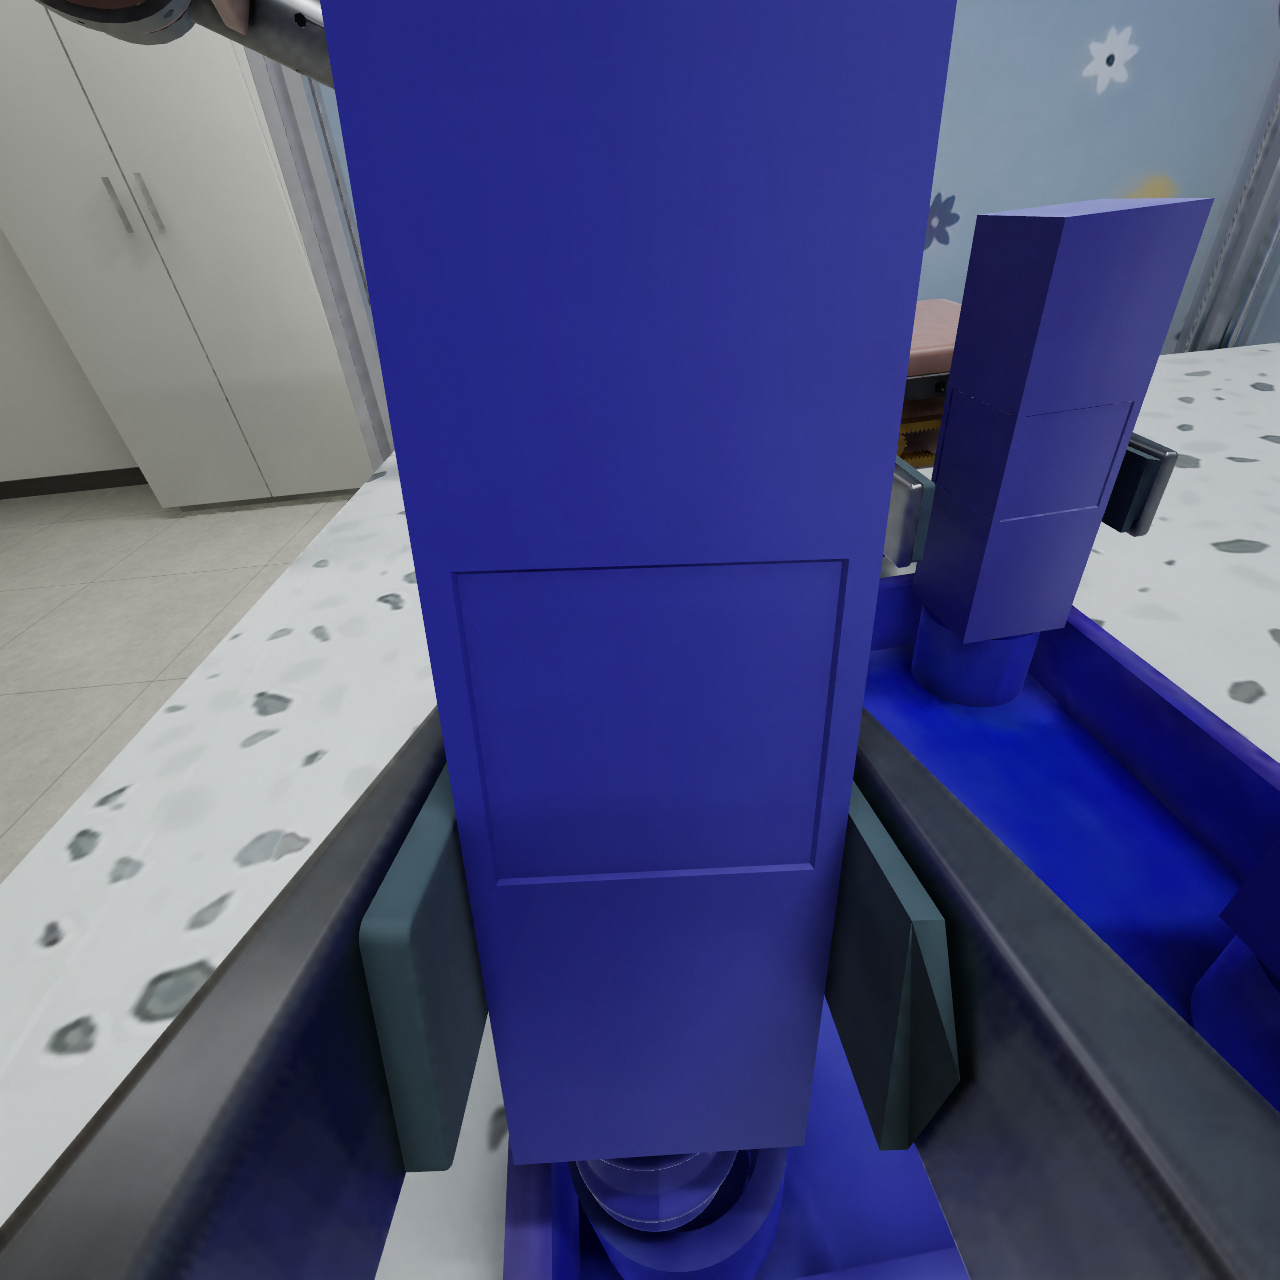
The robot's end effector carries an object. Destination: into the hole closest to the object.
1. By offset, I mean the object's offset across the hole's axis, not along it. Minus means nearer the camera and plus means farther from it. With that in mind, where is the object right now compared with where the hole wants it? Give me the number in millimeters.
-3.2 mm

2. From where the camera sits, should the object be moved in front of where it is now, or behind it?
behind

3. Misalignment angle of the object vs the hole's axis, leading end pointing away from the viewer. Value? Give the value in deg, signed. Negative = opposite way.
-11.1

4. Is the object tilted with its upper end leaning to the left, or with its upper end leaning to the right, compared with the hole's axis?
right
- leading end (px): x=653, y=1142
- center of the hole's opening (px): x=674, y=1119
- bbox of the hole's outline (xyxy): [590, 1028, 760, 1232]
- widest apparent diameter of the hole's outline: 205 px
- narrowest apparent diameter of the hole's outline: 169 px
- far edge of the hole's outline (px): x=654, y=1030
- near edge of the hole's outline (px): x=699, y=1229
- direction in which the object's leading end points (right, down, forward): [0.02, 0.92, 0.39]
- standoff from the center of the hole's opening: 4.2 mm
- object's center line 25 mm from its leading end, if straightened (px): x=634, y=1067
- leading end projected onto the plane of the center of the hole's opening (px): x=655, y=1153
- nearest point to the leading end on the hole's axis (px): x=672, y=1108
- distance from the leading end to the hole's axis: 4.9 mm
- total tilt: 13.2°
